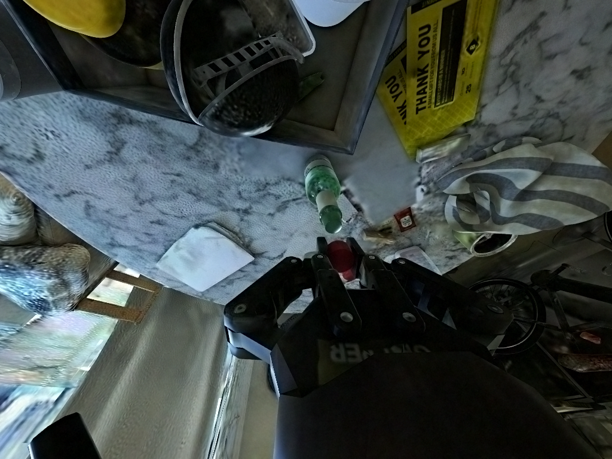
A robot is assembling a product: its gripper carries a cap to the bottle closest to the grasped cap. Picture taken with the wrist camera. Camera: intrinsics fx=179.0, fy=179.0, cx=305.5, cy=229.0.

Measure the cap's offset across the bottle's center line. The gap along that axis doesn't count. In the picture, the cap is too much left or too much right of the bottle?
Too much left

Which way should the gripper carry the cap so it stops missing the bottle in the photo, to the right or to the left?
It should carry it to the right.

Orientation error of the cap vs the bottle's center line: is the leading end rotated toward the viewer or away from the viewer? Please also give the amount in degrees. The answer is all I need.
away, 13°

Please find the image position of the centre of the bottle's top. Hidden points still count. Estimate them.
(333, 227)

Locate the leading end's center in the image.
(337, 251)

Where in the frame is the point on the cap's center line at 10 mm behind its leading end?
(339, 258)

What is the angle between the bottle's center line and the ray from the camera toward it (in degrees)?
39°

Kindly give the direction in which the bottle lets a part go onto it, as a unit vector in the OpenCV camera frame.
[-0.05, -0.62, 0.78]

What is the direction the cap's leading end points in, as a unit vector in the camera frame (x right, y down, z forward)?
[0.00, -0.43, 0.90]

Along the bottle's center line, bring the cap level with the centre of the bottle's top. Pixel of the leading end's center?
(331, 227)

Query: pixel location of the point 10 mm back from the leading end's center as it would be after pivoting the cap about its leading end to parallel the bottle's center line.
(339, 260)
